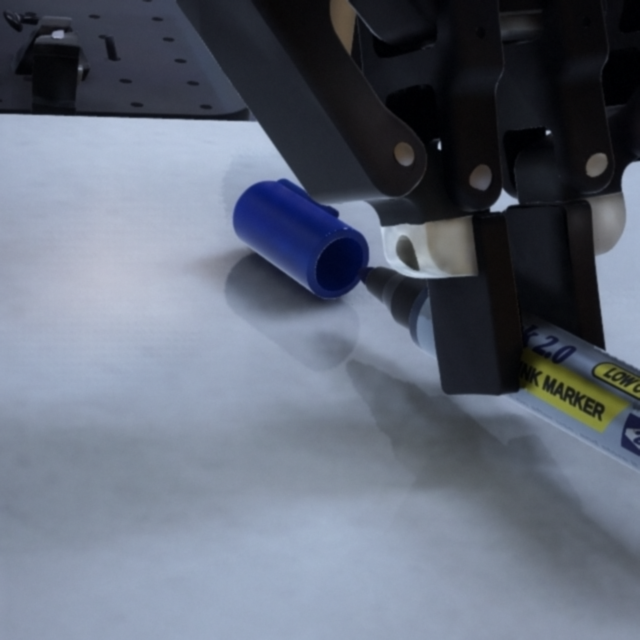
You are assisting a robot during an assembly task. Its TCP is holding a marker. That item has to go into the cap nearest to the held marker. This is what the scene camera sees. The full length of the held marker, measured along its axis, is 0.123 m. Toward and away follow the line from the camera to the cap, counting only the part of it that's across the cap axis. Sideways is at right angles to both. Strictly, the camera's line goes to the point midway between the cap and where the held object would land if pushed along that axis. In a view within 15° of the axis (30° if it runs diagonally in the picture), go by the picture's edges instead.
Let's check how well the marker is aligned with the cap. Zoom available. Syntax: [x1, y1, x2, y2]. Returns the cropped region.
[280, 190, 440, 350]
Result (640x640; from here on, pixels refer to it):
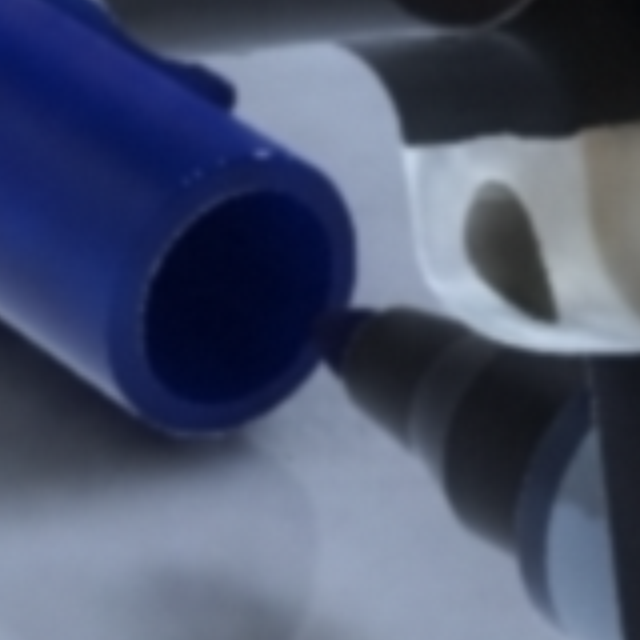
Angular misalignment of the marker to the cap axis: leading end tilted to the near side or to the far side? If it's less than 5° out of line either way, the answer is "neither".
neither
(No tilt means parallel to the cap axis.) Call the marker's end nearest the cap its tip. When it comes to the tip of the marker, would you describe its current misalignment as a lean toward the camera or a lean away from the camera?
Away
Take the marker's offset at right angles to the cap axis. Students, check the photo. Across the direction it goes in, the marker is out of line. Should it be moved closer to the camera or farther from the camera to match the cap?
Farther
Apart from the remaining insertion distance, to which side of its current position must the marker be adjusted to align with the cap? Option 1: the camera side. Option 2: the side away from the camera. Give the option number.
2
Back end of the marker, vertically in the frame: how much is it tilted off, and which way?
3°, up
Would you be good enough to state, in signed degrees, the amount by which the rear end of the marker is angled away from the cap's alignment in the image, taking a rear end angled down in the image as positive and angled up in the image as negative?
-3°
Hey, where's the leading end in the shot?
(320, 324)
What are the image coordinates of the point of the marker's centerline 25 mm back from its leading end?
(580, 463)
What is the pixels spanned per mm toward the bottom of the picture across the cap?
17.2
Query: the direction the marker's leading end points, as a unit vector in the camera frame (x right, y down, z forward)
[-0.56, -0.32, 0.76]
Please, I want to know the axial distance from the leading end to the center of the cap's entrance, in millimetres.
9.2 mm
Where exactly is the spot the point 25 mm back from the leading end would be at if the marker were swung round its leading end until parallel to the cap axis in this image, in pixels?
(581, 497)
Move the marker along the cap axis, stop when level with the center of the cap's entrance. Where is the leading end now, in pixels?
(228, 264)
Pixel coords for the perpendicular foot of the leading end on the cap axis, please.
(328, 358)
